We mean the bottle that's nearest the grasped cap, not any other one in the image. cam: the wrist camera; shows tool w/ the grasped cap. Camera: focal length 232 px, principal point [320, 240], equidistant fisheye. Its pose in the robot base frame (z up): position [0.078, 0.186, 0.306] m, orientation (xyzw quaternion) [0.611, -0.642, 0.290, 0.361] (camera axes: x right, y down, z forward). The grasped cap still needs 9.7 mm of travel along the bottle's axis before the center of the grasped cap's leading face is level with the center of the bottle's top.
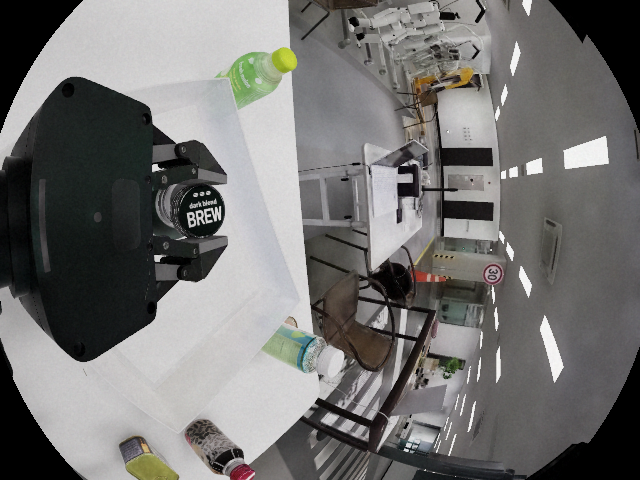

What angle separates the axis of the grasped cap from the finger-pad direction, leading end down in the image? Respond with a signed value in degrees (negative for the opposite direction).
0
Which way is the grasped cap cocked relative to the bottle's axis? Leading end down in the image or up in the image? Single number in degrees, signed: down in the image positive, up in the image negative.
0
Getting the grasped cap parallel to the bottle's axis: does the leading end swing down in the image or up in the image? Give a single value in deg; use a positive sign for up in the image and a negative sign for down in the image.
0
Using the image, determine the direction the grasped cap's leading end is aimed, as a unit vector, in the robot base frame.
[0.01, -0.02, -1.00]
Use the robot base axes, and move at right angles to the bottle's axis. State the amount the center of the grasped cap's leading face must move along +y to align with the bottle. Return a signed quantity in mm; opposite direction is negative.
-1.5
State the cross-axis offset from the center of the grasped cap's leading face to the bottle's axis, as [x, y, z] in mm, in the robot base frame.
[8.0, -1.5, 0.0]
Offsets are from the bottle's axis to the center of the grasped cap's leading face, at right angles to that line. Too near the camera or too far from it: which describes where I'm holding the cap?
Too near the camera.
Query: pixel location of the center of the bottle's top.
[190, 201]
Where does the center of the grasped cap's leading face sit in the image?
[193, 211]
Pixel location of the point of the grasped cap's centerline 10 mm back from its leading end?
[198, 211]
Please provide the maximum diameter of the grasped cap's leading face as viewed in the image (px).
52
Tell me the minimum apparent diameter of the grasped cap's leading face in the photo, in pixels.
46
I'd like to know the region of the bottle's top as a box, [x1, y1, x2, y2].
[170, 179, 208, 222]
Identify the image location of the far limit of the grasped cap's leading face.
[215, 208]
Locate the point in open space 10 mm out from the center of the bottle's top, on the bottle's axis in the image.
[195, 200]
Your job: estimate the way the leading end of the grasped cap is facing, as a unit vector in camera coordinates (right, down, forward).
[-0.81, -0.08, 0.58]
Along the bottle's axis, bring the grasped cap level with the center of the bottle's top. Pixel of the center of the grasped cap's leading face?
[188, 211]
